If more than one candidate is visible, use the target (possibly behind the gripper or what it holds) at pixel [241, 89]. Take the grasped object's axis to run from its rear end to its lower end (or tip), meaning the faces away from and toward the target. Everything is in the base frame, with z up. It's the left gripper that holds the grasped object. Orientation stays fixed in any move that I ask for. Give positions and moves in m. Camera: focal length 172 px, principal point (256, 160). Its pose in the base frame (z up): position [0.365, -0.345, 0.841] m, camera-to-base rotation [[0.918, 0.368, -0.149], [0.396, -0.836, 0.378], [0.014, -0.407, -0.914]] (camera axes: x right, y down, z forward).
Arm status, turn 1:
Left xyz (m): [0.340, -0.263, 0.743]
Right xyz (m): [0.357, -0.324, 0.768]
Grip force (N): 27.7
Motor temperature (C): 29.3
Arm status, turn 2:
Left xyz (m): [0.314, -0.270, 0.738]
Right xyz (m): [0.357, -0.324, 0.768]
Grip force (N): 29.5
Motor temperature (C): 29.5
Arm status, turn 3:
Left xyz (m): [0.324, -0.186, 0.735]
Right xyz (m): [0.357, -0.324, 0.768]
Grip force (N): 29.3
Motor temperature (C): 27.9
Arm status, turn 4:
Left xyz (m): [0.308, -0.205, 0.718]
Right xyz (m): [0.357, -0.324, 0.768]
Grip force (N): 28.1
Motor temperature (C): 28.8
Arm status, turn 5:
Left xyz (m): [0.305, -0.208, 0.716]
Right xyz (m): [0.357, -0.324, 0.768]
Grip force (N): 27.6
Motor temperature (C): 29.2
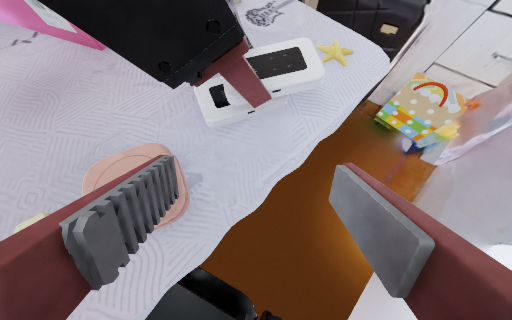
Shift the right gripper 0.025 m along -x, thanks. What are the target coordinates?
[0.332, -0.324, 0.768]

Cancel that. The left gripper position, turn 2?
[0.314, -0.270, 0.738]
